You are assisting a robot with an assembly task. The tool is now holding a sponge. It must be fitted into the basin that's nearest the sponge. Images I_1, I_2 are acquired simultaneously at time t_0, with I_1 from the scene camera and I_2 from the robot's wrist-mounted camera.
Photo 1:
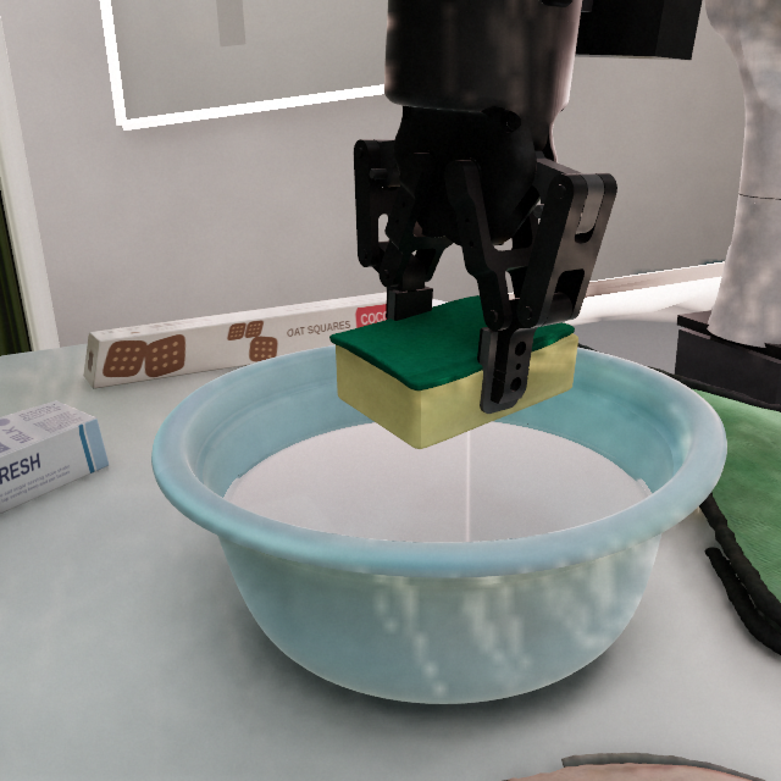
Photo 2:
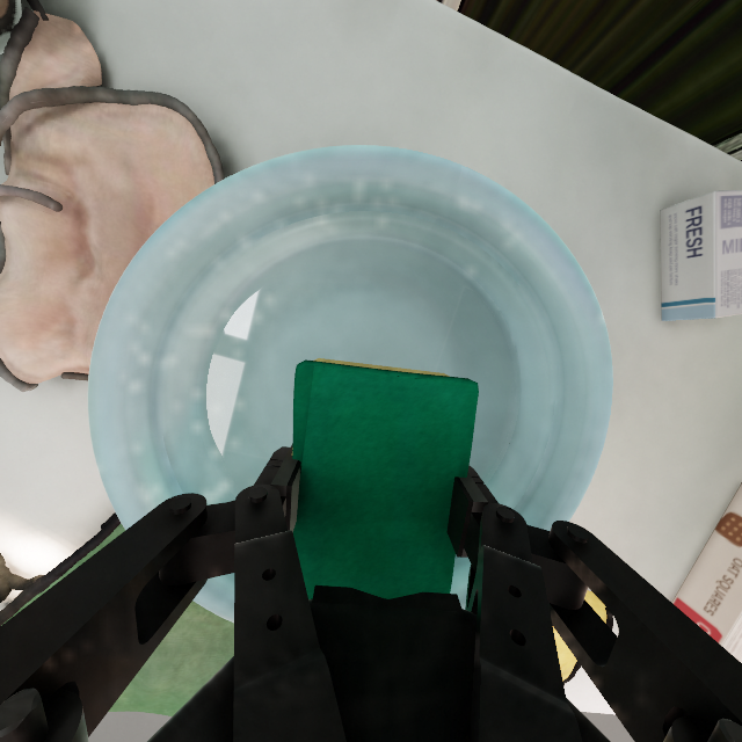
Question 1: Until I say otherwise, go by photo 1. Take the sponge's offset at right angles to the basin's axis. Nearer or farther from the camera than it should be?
farther

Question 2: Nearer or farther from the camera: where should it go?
nearer

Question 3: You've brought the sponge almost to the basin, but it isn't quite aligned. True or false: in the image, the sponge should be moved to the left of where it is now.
True

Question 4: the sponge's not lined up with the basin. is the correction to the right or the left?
to the left

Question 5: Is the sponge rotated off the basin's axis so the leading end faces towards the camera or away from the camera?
away

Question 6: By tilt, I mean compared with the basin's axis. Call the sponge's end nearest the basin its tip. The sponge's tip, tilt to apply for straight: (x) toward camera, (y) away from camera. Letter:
x

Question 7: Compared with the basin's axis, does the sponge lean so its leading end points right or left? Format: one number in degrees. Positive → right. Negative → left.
-1.4
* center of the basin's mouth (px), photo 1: [435, 447]
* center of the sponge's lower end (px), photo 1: [453, 393]
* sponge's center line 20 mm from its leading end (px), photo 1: [455, 354]
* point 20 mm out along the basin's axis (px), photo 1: [434, 408]
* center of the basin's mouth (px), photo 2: [371, 422]
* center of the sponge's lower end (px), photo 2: [372, 462]
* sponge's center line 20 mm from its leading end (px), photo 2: [373, 485]
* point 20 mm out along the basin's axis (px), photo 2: [375, 437]
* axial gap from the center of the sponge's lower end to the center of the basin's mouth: 25.0 mm
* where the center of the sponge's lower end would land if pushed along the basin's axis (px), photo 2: [367, 440]
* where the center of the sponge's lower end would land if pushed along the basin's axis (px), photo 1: [453, 442]
